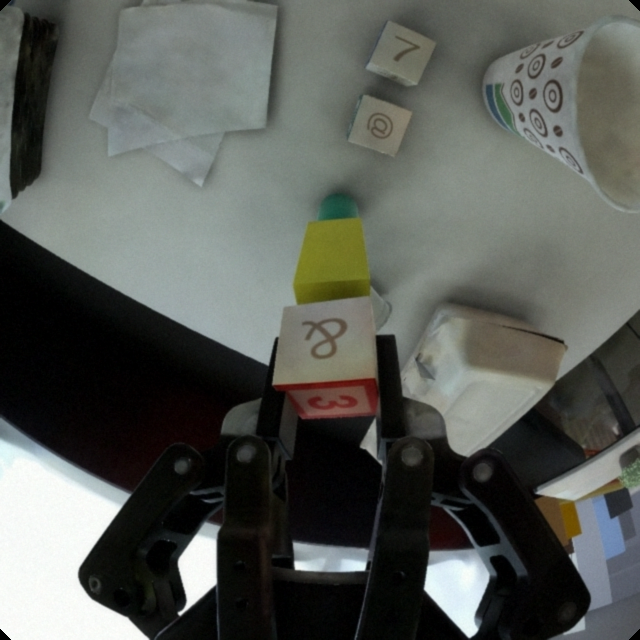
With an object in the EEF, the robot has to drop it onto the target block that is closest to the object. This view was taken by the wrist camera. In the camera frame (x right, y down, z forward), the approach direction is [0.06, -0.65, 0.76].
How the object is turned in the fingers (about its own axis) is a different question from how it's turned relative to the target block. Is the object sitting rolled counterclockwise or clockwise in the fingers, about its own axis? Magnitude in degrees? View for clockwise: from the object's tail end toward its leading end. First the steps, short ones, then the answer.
Across its leading end, its midline runs from (295, 330) to (374, 321)
Square in the fingers, that would run from (294, 327) to (375, 325)
So it's rolled about 8° counterclockwise
Final answer: 8° counterclockwise
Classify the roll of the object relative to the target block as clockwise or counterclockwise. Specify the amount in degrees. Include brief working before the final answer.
Across its leading end, its midline runs from (295, 330) to (374, 321)
Matched to the target block, that would run from (294, 328) to (375, 324)
So it's rolled about 6° counterclockwise
Final answer: 6° counterclockwise
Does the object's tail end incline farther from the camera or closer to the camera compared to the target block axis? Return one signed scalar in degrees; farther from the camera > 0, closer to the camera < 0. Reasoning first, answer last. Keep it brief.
Leading end at (334, 326)
30 mm back along its center line: (332, 402)
If it were straight, that would be at (331, 392)
The difference has a component of 11.8 px farther from the camera
At about 1.83 px/mm, that's 11.8 / 1.83 = 6.4 mm
Its tail end leans asin(6.4 / 30) = 12° that way, so its leading end points closer to the camera
Final answer: 12
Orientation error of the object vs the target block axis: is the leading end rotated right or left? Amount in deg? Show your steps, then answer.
Leading end at (334, 326)
30 mm back along its center line: (332, 402)
If it were straight, that would be at (331, 392)
The difference has a component of 1.5 px right
At about 3.22 px/mm, that's 1.5 / 3.22 = 0.5 mm
Its tail end leans asin(0.5 / 30) = 1° that way, so its leading end points left
Final answer: 1° left
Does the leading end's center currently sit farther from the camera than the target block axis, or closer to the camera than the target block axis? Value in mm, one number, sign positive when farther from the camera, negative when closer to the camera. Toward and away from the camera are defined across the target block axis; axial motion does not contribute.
0.3
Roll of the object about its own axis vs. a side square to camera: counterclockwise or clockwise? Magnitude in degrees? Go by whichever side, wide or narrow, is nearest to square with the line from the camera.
12° counterclockwise
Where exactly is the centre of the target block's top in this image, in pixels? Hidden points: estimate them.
(334, 312)
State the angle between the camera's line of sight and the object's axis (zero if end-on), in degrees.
54
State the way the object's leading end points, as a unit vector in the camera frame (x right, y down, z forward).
[0.04, -0.80, 0.60]
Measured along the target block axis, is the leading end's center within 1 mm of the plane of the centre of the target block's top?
no
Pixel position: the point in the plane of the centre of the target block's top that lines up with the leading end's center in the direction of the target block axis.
(334, 312)
